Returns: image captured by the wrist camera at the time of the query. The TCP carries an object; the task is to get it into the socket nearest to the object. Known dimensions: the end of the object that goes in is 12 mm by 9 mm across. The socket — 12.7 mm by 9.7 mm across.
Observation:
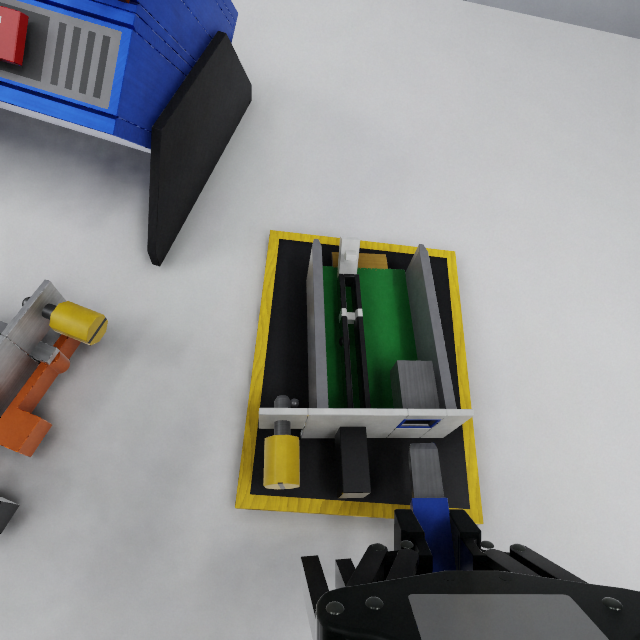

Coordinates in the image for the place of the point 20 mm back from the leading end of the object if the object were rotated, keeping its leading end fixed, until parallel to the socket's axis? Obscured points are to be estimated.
(428, 493)
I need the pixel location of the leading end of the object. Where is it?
(421, 445)
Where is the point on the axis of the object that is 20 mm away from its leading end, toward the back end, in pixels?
(427, 493)
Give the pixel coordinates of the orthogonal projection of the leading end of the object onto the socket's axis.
(421, 445)
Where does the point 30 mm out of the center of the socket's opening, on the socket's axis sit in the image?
(428, 495)
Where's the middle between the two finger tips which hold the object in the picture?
(429, 530)
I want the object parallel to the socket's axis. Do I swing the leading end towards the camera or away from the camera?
towards
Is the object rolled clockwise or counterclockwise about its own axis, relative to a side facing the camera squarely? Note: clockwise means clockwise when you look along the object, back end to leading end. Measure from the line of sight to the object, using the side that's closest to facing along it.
clockwise
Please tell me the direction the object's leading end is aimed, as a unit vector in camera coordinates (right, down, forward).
[0.01, -0.83, 0.55]
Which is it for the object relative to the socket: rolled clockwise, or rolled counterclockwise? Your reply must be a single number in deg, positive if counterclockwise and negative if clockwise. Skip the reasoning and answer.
13
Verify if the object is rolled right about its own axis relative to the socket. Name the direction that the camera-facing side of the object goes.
no
